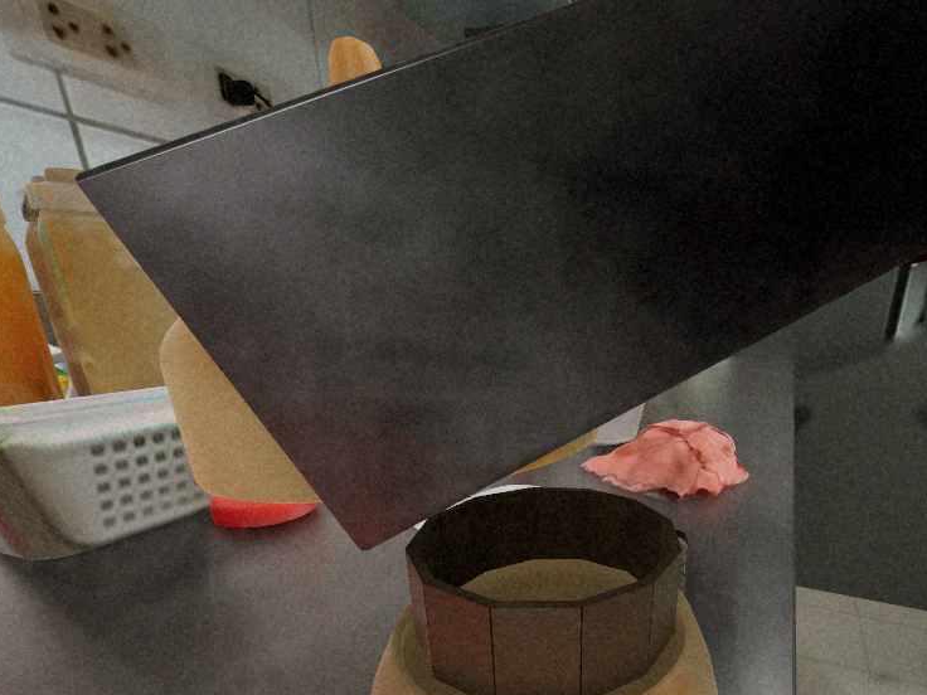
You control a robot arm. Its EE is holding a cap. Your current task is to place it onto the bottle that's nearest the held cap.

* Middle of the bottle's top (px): (549, 532)
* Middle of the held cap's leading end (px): (426, 451)
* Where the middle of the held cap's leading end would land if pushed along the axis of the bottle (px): (435, 541)
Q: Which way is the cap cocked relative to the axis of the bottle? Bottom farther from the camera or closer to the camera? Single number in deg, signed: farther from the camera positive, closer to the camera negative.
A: -6
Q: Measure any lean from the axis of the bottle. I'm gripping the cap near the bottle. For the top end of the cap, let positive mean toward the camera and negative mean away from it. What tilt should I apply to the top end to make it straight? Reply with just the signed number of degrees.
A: 6
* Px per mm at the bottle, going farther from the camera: 3.3
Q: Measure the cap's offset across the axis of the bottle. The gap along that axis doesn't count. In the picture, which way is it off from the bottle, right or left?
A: left
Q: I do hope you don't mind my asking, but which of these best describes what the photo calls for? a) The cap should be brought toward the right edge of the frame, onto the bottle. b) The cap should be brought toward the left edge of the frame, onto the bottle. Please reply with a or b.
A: a
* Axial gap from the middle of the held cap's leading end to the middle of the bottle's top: 1.23 cm
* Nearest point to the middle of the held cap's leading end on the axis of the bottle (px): (549, 447)
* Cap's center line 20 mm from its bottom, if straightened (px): (408, 273)
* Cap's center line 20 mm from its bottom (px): (393, 274)
